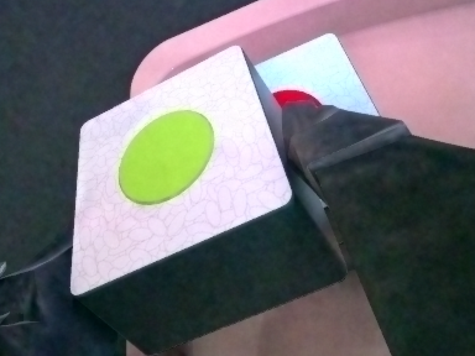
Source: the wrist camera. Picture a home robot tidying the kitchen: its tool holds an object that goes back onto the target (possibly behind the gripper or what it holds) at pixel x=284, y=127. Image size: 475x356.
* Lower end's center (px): [222, 222]
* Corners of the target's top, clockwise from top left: [188, 92], [333, 28], [414, 175], [227, 243]
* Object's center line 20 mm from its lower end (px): [168, 158]
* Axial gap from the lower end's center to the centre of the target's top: 9.3 mm
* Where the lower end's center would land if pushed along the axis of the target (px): [240, 237]
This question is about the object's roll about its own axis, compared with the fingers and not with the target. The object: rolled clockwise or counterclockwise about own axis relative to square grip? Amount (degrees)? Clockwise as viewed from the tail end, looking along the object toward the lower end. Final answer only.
Counterclockwise, 0.6 degrees
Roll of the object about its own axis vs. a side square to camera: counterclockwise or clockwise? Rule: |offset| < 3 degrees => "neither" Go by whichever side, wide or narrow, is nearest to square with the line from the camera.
Clockwise
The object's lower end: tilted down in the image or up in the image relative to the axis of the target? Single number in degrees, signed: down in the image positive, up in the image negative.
+13.9
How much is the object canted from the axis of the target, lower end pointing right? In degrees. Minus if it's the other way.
+4.9
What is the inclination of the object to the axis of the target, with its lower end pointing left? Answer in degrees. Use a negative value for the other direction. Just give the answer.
-4.9
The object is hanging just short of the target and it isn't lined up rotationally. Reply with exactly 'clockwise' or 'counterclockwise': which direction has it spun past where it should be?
counterclockwise
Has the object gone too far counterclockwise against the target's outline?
Yes
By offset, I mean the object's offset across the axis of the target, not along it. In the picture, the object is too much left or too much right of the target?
Too much left
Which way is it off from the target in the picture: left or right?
Left
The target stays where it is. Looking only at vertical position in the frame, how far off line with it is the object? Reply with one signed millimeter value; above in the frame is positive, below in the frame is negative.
-20.7 mm
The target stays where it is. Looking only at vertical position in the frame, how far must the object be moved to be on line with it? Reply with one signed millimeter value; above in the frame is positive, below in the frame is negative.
+20.7 mm
